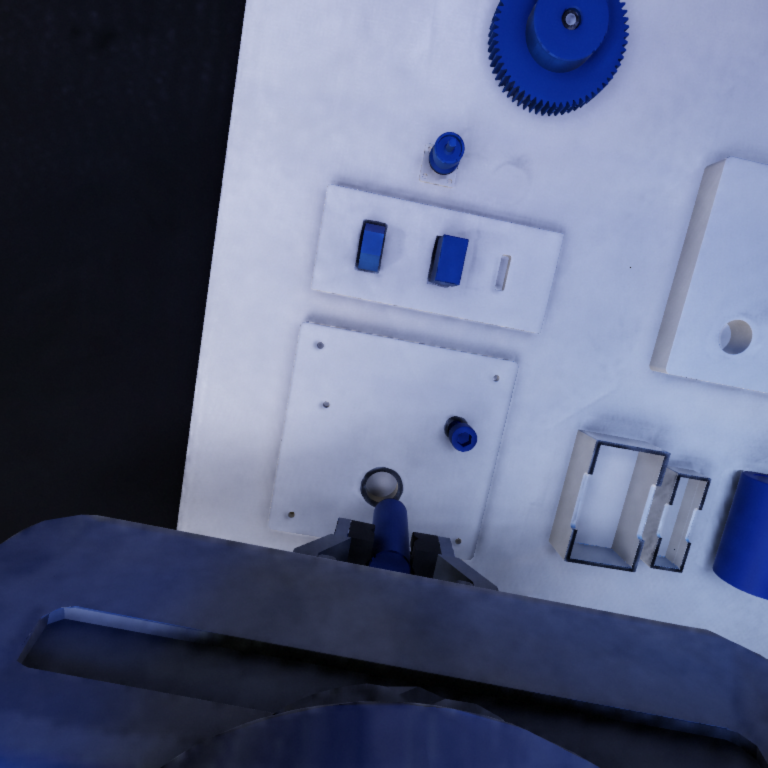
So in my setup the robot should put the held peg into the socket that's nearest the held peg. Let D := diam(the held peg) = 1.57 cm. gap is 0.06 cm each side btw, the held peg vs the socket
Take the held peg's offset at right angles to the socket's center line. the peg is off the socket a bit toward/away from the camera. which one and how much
away, 2 mm
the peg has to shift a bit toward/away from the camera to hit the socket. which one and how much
toward, 2 mm
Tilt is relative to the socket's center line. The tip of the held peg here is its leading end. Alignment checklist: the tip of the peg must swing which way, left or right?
left
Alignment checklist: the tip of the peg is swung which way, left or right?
right
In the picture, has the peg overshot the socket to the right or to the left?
It has overshot to the right.
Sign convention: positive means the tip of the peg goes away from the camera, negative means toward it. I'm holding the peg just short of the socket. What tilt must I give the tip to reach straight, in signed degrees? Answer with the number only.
-1.6
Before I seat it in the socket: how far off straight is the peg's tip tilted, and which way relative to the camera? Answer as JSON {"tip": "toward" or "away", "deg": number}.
{"tip": "away", "deg": 1.6}
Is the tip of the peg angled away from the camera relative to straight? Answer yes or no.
yes
